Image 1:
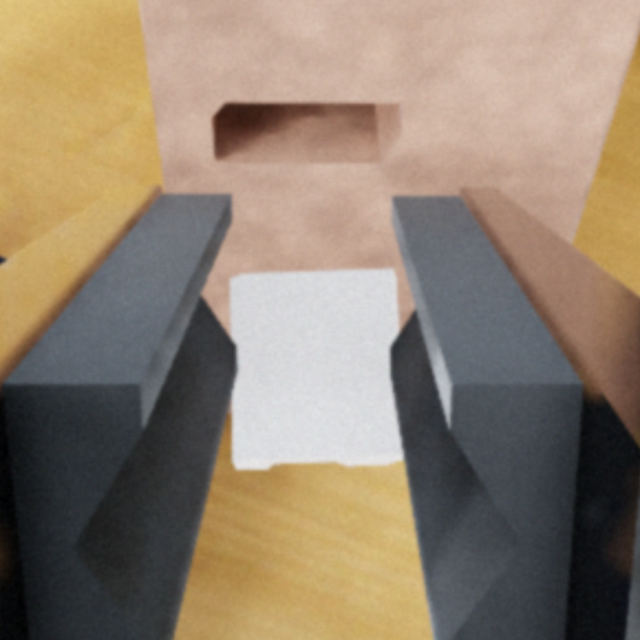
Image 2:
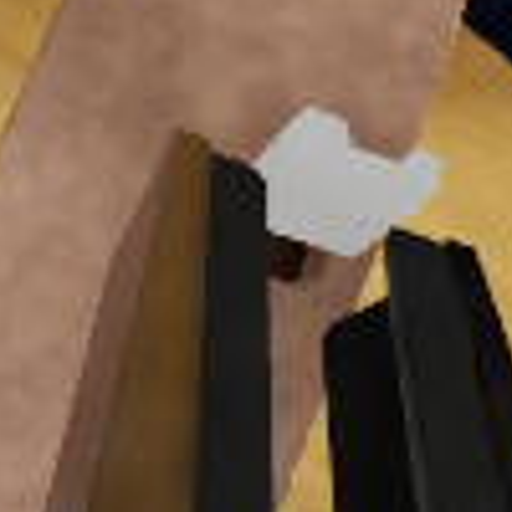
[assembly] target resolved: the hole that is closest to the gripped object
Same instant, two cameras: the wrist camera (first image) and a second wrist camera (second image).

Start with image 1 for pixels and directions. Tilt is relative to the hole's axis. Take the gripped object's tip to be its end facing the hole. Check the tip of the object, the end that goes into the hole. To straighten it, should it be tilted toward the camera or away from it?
Away from it
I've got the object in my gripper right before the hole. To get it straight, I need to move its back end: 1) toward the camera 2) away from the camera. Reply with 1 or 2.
1
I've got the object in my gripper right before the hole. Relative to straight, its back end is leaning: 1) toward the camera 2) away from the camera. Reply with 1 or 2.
2
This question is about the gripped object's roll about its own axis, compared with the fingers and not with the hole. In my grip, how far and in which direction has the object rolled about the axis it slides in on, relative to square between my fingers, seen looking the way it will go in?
2° counterclockwise
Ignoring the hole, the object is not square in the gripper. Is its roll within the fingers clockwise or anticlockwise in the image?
Anticlockwise
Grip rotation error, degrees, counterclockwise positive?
+2°
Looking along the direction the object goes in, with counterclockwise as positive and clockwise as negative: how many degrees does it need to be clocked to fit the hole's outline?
-4°
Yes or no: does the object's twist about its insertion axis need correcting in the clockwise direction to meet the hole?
Yes
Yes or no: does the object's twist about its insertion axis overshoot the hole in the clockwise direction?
No
